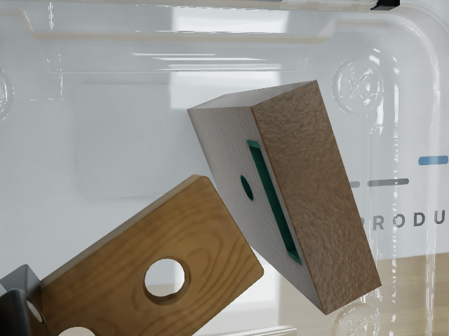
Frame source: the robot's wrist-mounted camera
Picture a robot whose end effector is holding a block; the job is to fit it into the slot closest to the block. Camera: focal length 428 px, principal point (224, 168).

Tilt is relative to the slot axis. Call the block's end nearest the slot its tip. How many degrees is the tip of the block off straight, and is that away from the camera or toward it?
5°, away from the camera
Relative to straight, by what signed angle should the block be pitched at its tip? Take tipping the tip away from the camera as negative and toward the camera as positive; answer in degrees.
+5°
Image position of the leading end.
(232, 222)
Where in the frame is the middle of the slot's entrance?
(274, 202)
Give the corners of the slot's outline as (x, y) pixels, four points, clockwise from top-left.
(248, 145), (259, 148), (299, 260), (287, 250)
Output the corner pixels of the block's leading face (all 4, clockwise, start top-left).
(196, 171), (206, 173), (267, 273), (253, 265)
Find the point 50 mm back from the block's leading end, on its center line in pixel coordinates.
(98, 325)
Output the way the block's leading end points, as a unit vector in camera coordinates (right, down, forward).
[0.77, -0.55, 0.30]
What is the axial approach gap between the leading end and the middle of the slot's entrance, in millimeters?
16.6 mm
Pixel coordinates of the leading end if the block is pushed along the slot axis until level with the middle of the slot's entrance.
(277, 202)
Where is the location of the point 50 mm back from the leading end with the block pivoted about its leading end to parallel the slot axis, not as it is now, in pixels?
(82, 292)
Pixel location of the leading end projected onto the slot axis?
(230, 222)
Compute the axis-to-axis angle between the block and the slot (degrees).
13°
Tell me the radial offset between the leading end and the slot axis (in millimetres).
3.4 mm
